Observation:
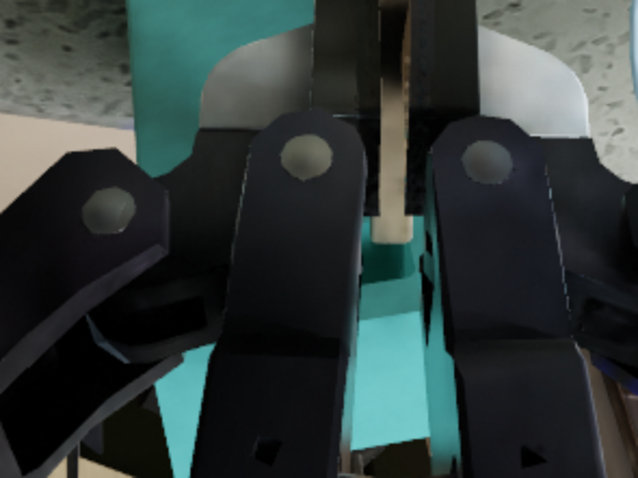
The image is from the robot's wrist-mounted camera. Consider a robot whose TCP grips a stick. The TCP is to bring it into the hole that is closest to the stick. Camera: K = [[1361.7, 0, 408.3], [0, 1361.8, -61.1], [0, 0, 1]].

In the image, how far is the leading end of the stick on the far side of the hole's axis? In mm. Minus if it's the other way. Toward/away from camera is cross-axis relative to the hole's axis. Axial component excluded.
1.5
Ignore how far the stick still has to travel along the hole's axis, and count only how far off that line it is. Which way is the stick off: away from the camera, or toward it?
away
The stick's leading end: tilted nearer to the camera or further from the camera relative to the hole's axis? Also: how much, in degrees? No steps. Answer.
further, 7°
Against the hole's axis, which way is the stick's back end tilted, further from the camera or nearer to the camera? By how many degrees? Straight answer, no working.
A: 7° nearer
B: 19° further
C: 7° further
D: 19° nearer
A
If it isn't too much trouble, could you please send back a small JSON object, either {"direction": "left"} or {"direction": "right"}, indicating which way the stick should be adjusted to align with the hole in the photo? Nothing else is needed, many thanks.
{"direction": "left"}
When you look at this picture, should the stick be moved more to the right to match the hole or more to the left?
left
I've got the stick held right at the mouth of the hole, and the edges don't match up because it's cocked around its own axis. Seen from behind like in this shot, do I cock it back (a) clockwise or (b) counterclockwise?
b
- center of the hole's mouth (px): [375, 251]
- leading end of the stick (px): [390, 225]
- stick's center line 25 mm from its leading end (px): [392, 138]
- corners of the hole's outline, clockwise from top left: [335, 226], [403, 216], [417, 276], [347, 287]
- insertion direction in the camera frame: [-0.03, 0.72, 0.70]
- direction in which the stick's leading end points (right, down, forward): [-0.02, 0.63, 0.78]
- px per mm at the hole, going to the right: 6.7
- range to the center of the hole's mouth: 21.0 cm
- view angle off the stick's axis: 27°
